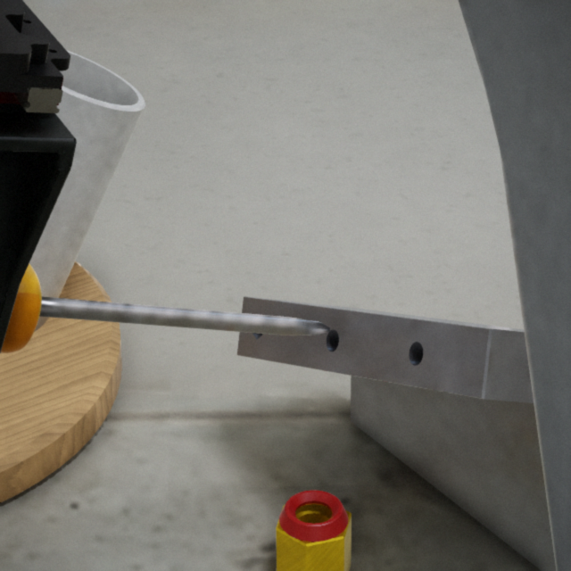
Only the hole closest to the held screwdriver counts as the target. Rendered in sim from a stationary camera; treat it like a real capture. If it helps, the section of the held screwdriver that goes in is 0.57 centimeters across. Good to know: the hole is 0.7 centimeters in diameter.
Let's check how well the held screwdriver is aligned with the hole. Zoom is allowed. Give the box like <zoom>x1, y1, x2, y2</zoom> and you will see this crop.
<zoom>260, 270, 370, 380</zoom>
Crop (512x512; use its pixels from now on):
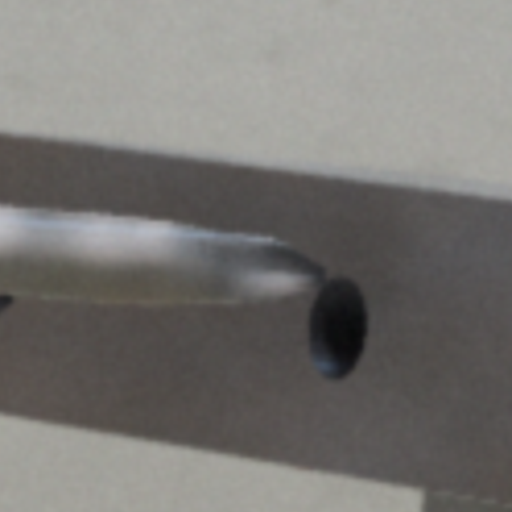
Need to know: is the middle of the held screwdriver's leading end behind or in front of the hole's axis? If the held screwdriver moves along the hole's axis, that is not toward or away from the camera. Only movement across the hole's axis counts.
in front
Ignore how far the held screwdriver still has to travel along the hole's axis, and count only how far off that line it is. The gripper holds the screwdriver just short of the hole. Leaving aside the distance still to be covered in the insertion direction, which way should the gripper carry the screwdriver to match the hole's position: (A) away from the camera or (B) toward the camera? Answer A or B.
A
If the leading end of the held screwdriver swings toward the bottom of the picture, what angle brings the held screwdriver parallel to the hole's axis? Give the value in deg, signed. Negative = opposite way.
1
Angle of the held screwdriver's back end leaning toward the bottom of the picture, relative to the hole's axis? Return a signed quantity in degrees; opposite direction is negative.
1
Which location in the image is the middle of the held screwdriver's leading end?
(324, 276)
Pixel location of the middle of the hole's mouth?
(337, 328)
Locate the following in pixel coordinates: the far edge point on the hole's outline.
(308, 325)
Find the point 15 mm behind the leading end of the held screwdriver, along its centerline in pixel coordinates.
(133, 260)
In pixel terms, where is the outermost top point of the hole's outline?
(342, 276)
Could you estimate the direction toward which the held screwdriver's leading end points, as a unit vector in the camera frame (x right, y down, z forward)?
[0.85, 0.08, 0.51]
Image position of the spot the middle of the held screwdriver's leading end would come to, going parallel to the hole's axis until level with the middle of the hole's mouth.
(357, 280)
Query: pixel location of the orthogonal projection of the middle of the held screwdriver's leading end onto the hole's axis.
(303, 325)
